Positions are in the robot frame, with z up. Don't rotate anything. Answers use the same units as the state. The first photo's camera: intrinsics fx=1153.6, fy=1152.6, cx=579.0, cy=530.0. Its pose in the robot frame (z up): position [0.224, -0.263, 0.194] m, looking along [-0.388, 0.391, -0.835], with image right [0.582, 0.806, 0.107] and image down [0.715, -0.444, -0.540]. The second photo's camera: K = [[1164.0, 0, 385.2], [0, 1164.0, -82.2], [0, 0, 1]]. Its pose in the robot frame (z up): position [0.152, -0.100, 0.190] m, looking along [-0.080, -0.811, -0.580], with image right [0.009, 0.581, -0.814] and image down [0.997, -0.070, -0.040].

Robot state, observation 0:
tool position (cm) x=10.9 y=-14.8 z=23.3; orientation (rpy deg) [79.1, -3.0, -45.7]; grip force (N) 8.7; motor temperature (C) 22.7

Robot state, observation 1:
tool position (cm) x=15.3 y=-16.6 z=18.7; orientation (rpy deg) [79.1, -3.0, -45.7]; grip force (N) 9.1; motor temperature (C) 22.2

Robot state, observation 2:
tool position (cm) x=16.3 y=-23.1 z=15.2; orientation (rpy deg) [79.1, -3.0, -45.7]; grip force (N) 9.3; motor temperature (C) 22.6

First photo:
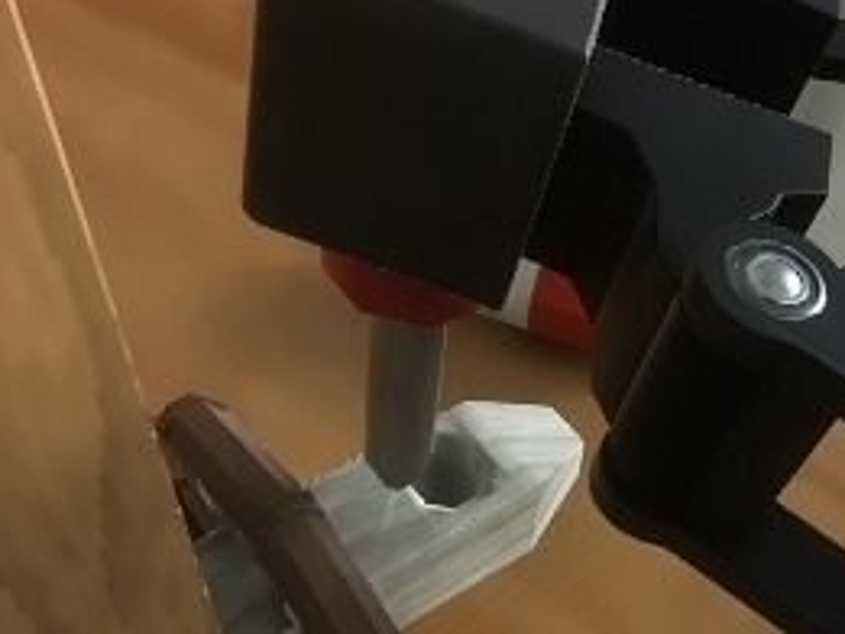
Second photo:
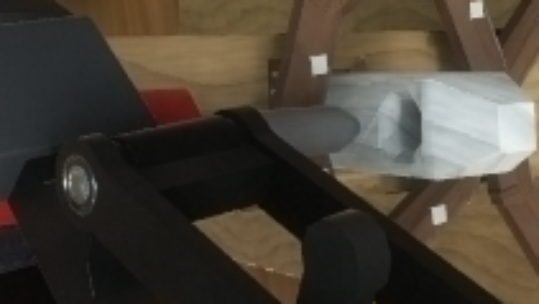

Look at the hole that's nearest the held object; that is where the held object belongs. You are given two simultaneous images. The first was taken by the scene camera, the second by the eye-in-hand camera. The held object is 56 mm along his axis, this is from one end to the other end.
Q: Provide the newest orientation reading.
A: [79.1, -3.0, -45.7]

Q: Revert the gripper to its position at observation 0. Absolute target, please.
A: x=10.9 y=-14.8 z=23.3

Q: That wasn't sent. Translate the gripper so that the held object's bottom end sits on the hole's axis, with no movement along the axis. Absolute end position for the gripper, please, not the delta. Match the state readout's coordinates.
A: x=16.3 y=-22.5 z=15.2
